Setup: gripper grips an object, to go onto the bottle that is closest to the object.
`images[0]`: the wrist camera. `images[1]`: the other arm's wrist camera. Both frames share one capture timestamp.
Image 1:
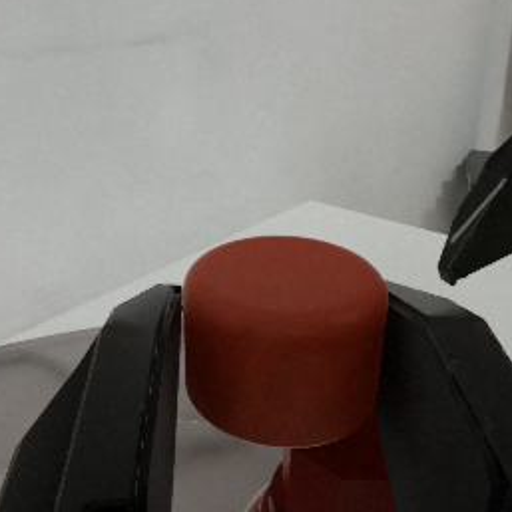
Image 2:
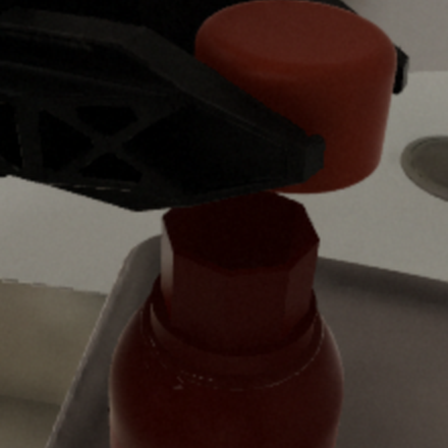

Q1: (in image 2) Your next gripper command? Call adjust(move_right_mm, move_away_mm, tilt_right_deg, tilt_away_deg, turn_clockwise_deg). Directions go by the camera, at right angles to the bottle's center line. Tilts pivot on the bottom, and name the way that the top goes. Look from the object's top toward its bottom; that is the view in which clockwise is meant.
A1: adjust(-5.8, -12.4, 1, -1, 0)
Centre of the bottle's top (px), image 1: (359,426)
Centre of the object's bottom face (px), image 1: (279,381)
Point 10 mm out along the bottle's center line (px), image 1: (365,376)
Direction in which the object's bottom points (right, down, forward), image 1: [0.02, 0.92, 0.40]
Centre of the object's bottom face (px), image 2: (287,143)
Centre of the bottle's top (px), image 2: (241,227)
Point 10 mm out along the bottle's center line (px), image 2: (246,175)
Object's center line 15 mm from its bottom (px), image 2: (295,61)
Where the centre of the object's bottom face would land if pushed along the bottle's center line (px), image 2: (282,187)
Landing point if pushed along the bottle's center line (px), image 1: (277,426)
